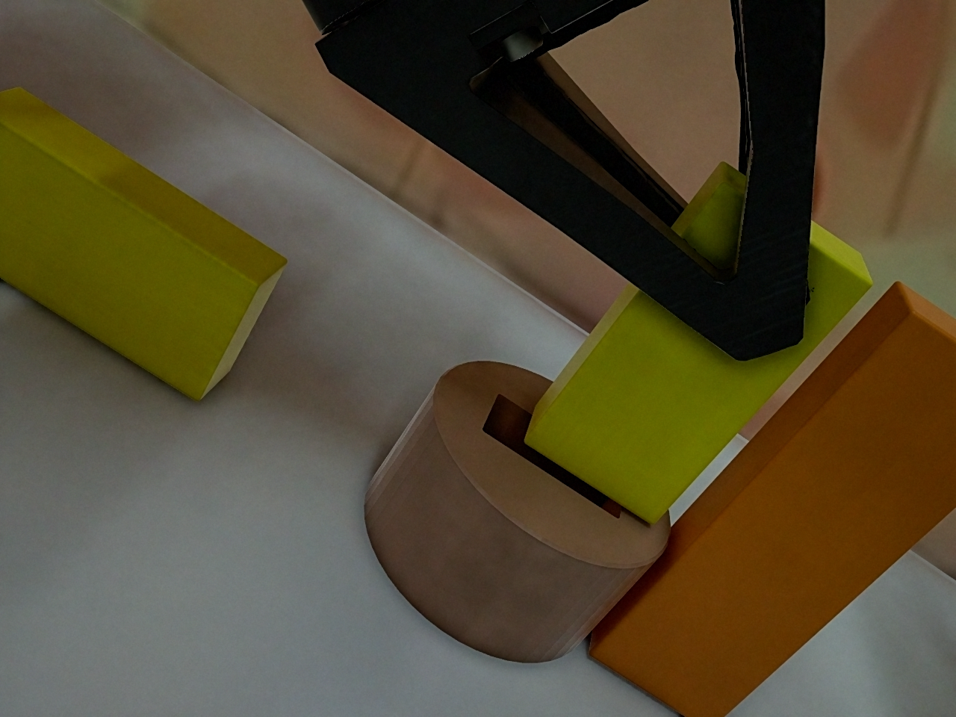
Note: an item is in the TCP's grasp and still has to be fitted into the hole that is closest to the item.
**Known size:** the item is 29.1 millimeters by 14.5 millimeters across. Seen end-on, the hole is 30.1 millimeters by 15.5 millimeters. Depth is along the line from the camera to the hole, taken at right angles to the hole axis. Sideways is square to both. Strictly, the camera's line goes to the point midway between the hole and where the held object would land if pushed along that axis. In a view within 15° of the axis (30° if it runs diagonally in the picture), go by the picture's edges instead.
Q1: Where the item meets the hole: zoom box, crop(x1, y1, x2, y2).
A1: crop(350, 220, 730, 600)
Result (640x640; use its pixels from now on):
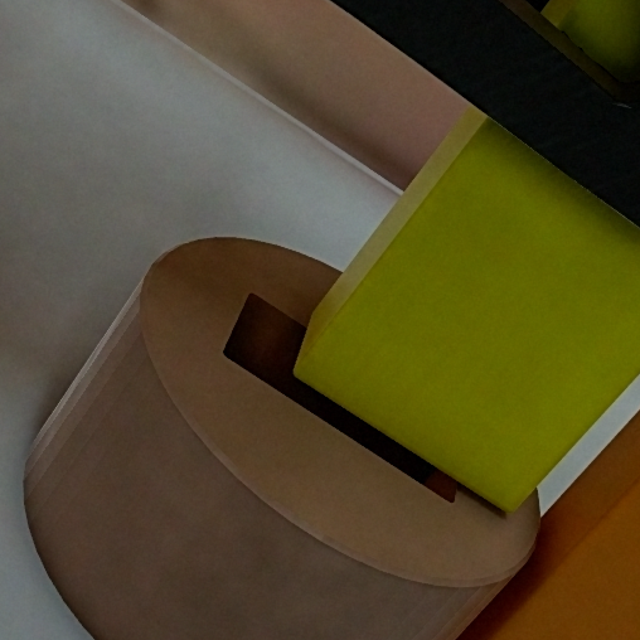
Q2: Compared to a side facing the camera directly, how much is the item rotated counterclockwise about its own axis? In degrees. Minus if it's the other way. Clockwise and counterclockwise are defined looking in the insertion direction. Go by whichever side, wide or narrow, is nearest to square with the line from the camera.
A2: 14
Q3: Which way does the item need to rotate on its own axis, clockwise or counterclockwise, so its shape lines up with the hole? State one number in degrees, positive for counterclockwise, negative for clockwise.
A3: -1
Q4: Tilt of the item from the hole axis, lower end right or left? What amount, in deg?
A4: 0°
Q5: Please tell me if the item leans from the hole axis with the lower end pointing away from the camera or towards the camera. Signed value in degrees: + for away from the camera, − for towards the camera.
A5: 1
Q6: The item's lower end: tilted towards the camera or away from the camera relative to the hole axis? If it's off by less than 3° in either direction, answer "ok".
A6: ok
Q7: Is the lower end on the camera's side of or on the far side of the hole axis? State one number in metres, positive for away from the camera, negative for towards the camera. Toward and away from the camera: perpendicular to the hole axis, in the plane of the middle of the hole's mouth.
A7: 0.0036
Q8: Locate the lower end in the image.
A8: (407, 413)
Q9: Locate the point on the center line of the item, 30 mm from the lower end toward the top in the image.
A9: (567, 220)
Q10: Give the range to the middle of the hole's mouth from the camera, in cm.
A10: 18.6 cm
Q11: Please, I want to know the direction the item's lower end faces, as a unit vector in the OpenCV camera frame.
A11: [-0.50, 0.73, 0.47]
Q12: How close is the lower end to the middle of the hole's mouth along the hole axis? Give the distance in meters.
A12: 0.0009 m
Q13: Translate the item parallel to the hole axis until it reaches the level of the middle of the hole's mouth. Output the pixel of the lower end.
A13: (402, 418)
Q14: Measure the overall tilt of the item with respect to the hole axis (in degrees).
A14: 1°
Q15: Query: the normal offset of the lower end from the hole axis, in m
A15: 0.0074 m
